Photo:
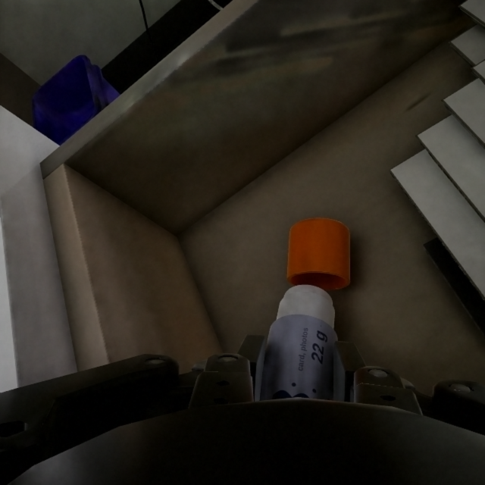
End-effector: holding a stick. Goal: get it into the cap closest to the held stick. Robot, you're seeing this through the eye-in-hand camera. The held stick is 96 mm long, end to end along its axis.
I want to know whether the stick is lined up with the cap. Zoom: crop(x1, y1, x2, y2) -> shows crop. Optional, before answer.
crop(180, 265, 400, 485)
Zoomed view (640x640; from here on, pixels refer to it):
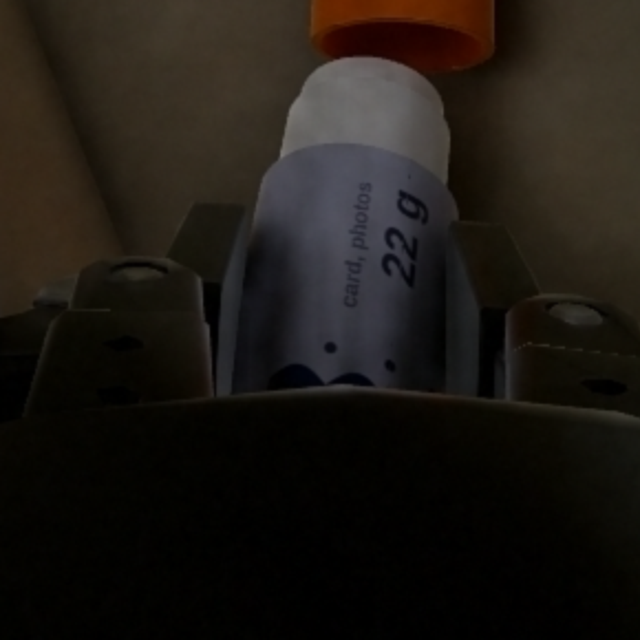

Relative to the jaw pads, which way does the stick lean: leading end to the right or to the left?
right

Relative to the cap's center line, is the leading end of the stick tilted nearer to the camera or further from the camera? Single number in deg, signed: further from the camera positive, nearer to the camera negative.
27

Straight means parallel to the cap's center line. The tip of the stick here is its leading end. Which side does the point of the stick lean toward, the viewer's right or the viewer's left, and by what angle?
The viewer's right, 4°

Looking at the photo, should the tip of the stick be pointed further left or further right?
It should be pointed further left.

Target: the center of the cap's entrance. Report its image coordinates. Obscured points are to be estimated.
(401, 48)

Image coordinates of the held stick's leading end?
(371, 106)

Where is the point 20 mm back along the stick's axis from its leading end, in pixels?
(355, 218)

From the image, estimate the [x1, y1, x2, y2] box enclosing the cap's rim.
[319, 21, 483, 71]

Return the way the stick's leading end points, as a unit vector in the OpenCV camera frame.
[0.21, -0.65, 0.73]

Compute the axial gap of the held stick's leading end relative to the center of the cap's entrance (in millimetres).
9.1

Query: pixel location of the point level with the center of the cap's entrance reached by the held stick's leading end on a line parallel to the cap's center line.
(373, 46)

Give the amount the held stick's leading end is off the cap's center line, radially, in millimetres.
4.1
